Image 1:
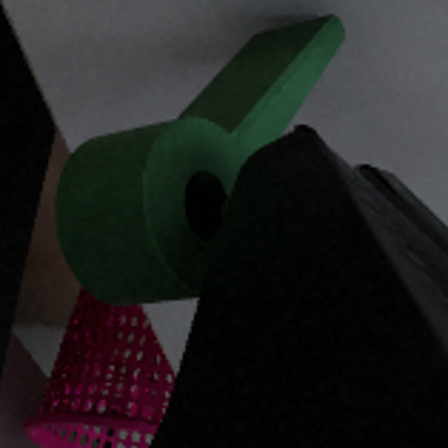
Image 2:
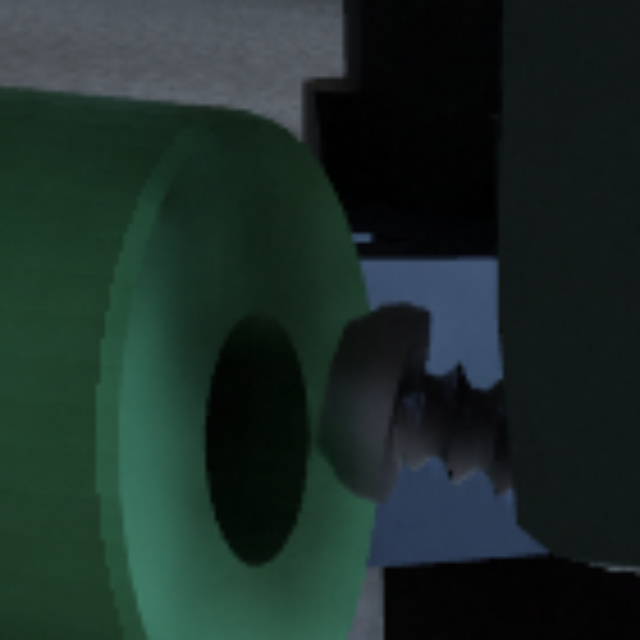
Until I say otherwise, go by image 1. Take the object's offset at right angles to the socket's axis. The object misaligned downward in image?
Yes

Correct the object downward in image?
No

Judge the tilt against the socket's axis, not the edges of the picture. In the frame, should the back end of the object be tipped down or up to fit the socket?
down

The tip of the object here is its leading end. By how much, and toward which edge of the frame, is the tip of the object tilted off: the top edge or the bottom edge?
18° toward the bottom edge

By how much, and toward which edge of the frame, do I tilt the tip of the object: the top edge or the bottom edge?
18° toward the top edge

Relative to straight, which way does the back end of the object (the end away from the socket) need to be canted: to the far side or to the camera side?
Far side

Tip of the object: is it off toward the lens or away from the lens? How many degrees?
Away from the lens, 5°

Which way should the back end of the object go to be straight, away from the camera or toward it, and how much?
Away from the camera, 5 degrees.
